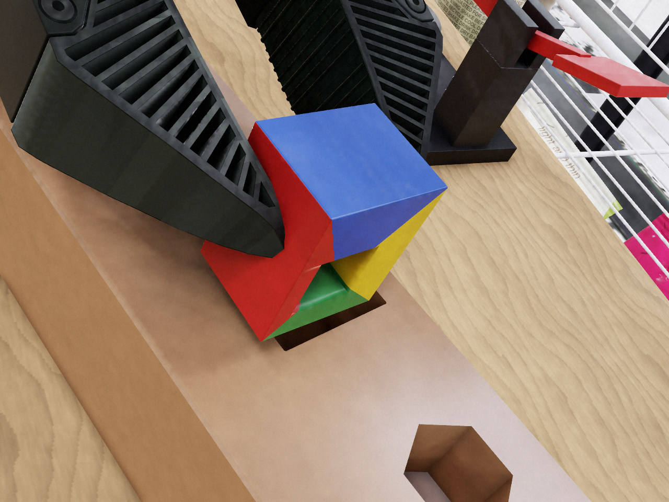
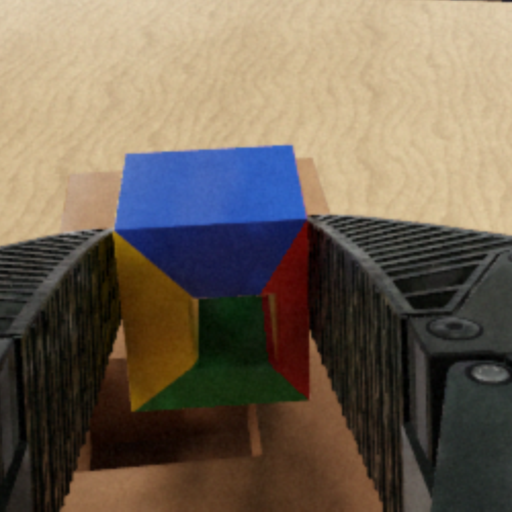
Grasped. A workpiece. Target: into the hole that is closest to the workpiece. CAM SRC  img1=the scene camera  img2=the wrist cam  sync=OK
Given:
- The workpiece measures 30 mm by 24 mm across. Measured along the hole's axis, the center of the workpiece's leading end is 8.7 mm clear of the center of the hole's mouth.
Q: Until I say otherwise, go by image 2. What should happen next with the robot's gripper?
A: Turn the workpiece 2.8° anticlockwise, as seen from its top. Move the workpiece 10.1 mm to the left and 1.3 mm toward the viewer. Then push it straight in.

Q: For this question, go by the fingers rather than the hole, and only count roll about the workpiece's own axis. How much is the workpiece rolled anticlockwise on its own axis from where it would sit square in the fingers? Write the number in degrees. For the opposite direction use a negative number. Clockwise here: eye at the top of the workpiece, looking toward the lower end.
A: -0.5

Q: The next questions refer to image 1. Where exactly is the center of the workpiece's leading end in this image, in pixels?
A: (286, 276)

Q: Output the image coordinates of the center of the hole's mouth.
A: (304, 283)

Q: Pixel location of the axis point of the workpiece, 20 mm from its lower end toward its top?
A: (322, 213)

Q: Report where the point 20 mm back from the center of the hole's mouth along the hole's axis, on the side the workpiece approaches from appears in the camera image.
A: (336, 224)

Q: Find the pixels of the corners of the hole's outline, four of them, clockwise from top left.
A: (216, 262), (321, 225), (387, 303), (285, 351)

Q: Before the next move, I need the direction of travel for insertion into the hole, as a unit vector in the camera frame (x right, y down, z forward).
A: [-0.36, 0.65, 0.67]

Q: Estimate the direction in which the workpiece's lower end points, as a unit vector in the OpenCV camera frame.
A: [-0.39, 0.64, 0.67]

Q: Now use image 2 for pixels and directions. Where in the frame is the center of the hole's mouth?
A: (166, 405)

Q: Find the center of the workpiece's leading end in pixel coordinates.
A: (219, 357)

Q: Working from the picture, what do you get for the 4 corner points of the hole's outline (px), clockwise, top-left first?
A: (81, 361), (247, 347), (262, 455), (71, 473)

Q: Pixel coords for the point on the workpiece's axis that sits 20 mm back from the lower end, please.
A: (214, 264)

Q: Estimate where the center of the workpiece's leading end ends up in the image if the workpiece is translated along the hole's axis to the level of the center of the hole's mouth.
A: (221, 394)

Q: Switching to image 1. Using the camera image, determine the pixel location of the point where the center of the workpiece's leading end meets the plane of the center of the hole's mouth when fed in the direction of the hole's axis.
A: (274, 301)
